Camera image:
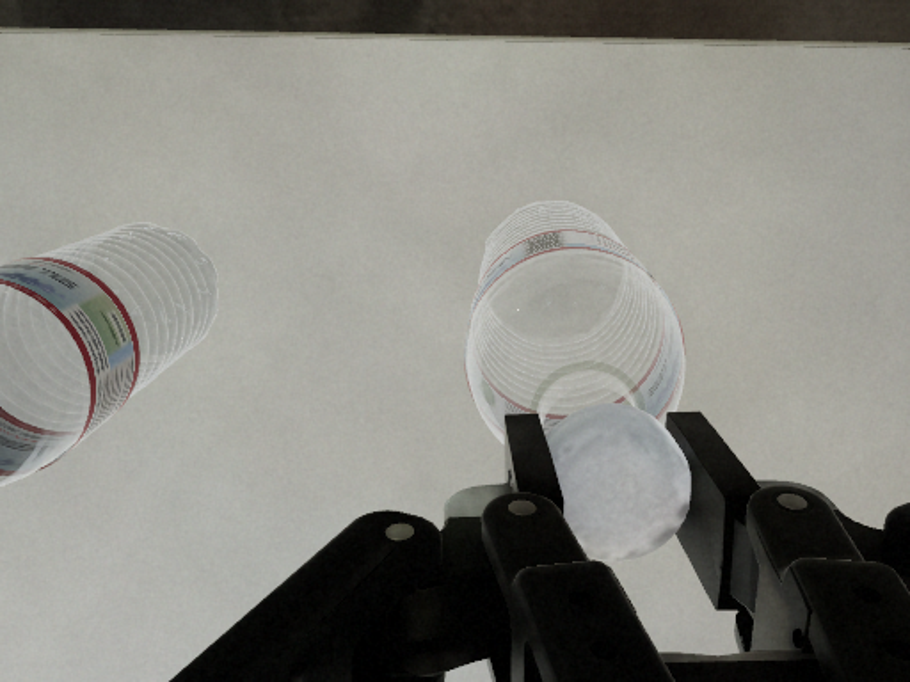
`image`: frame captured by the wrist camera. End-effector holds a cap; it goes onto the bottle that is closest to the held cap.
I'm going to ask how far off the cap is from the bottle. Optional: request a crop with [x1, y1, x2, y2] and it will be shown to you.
[470, 320, 770, 620]
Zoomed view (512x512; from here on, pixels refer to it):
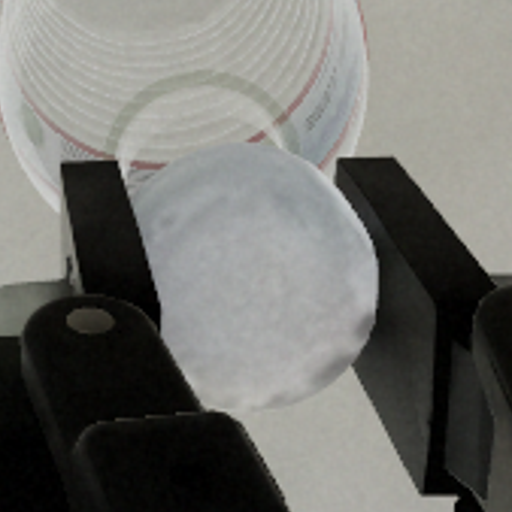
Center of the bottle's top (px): (208, 194)
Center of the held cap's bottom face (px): (234, 260)
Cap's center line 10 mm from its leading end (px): (252, 294)
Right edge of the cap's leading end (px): (355, 228)
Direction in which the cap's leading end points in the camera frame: [-0.02, -0.21, 0.98]
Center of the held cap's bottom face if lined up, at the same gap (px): (229, 281)
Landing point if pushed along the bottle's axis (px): (212, 176)
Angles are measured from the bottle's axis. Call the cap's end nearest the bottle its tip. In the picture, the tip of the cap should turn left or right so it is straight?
right
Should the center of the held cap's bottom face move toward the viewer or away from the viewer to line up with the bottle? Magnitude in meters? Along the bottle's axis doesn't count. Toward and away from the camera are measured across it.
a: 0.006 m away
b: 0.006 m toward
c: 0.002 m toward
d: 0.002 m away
d
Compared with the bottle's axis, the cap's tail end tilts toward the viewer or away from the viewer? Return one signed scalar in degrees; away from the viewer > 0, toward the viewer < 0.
-2
